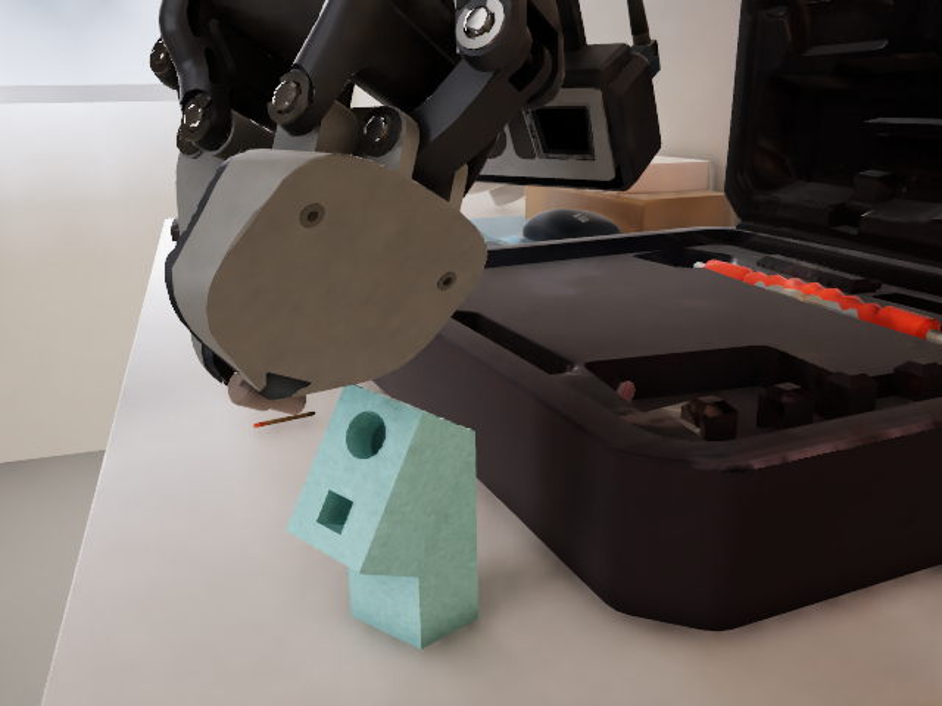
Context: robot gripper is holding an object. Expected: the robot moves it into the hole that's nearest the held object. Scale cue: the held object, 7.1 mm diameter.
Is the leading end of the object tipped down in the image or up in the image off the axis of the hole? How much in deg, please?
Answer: 2° up
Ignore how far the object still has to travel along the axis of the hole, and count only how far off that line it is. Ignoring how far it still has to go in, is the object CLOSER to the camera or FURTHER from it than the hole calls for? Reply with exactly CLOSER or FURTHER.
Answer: FURTHER
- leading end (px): (298, 401)
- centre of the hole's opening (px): (365, 435)
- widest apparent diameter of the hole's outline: 49 px
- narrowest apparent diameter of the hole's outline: 39 px
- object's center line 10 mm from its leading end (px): (262, 392)
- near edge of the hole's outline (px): (384, 440)
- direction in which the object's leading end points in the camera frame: [0.51, 0.23, 0.83]
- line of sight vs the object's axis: 44°
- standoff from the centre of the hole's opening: 21.3 mm
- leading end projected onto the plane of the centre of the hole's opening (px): (361, 421)
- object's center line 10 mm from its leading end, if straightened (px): (263, 390)
